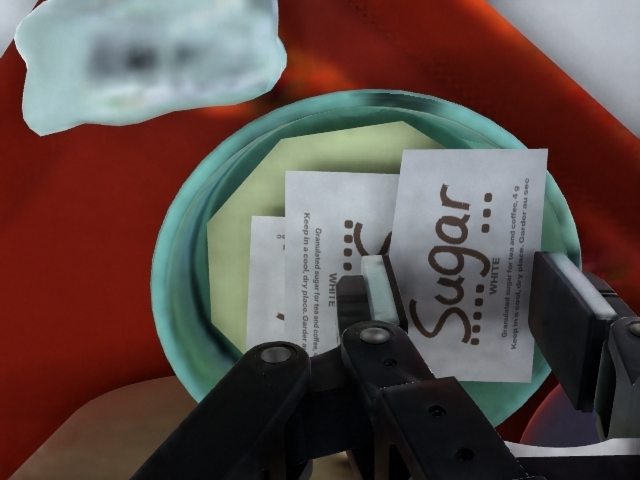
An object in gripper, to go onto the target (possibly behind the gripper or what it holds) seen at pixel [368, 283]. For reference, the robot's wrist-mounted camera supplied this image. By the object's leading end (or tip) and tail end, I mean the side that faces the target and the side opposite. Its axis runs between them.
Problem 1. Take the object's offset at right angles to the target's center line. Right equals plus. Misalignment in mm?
23 mm
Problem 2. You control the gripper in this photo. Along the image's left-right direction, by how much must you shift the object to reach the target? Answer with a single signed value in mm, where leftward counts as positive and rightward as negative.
+23 mm
